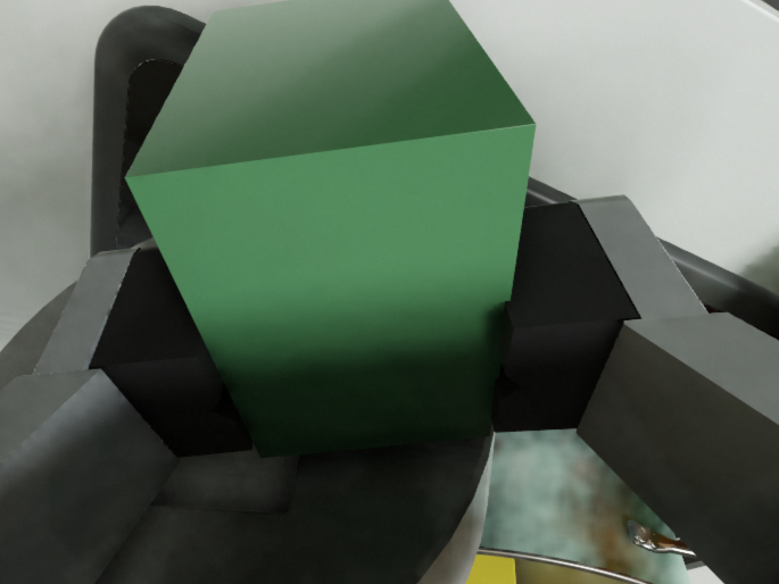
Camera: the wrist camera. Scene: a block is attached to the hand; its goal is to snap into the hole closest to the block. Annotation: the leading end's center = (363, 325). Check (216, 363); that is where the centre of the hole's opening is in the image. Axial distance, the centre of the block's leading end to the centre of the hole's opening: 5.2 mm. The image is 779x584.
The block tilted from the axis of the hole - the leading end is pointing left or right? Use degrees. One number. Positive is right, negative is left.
-2

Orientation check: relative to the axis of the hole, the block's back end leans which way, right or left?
right

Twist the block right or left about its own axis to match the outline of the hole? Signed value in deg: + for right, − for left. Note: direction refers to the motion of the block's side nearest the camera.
-9

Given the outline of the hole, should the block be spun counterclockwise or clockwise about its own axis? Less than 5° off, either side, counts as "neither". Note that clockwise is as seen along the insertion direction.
clockwise

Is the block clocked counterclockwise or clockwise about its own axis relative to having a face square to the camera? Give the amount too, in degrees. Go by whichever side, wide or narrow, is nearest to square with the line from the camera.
clockwise, 2°

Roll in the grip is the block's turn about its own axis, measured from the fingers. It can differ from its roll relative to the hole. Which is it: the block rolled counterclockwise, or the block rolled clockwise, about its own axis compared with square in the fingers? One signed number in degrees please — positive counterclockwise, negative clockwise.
2
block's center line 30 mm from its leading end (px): (334, 124)
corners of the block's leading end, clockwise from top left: (279, 251), (434, 232), (490, 436), (260, 458)
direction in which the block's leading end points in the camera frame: [0.12, 0.72, 0.68]
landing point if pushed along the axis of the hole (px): (367, 348)
